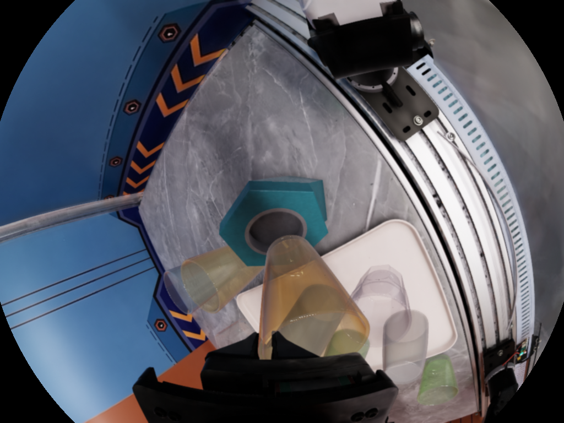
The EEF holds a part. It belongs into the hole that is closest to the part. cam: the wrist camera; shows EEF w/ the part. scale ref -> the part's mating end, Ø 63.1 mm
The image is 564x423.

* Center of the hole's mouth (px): [276, 234]
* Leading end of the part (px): [289, 255]
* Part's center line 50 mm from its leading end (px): [296, 278]
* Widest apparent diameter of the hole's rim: 55 px
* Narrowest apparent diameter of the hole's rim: 41 px
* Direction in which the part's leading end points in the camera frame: [-0.11, -0.30, 0.95]
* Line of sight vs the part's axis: 31°
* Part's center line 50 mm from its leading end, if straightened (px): [298, 288]
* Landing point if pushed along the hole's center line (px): [288, 249]

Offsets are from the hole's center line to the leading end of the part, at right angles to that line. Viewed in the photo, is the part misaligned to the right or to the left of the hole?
Right

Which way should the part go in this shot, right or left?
It should go left.

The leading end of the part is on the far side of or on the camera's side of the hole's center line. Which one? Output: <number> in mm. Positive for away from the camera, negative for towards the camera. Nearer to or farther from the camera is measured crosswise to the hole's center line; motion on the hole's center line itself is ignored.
31.9

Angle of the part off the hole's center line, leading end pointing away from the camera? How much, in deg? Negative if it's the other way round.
18

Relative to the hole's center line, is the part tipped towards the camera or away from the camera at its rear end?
Towards
